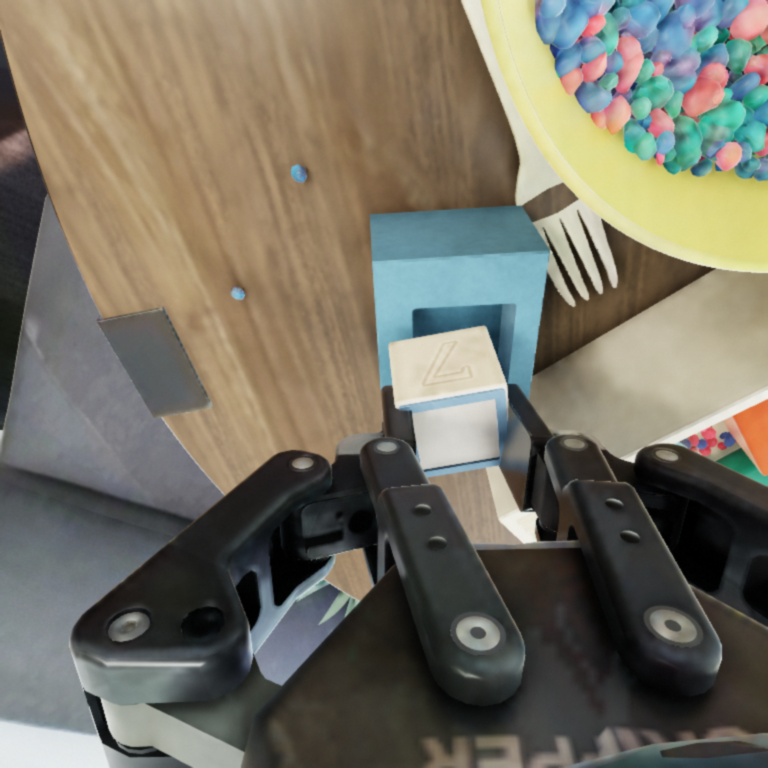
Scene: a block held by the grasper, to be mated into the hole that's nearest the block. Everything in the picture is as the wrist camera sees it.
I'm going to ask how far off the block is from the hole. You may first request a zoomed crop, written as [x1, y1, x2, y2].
[330, 210, 570, 450]
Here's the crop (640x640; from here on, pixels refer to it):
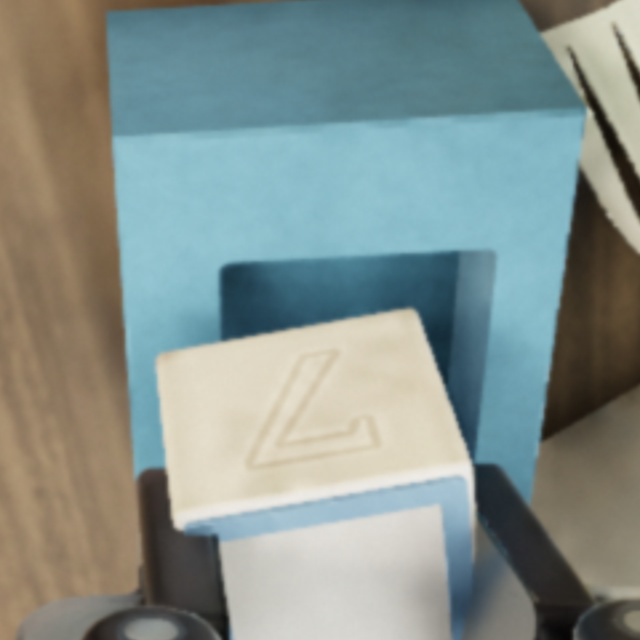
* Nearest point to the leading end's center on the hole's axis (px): [369, 433]
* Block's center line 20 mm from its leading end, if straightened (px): [321, 540]
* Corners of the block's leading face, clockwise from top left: [153, 350], [415, 301], [432, 503], [196, 546]
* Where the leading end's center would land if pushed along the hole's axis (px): [287, 369]
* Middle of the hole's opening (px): [353, 371]
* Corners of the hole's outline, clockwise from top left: [219, 263], [498, 246], [474, 468], [223, 483]
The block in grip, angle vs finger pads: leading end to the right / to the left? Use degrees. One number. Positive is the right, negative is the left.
-1
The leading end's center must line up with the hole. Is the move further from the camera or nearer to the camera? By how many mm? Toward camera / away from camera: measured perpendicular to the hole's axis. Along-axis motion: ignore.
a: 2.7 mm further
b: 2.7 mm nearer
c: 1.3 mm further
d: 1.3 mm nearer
a
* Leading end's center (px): [299, 430]
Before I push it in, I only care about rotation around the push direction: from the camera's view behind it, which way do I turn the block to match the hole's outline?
Clockwise
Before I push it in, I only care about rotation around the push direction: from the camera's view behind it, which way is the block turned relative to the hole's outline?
Counterclockwise
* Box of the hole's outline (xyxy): [219, 246, 498, 483]
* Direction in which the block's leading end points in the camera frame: [-0.06, -0.62, 0.78]
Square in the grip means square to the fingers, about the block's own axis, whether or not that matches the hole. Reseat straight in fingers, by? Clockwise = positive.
+12°
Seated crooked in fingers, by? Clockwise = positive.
-12°
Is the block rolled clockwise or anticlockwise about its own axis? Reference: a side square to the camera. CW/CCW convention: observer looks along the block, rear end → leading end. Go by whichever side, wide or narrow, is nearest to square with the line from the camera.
Clockwise
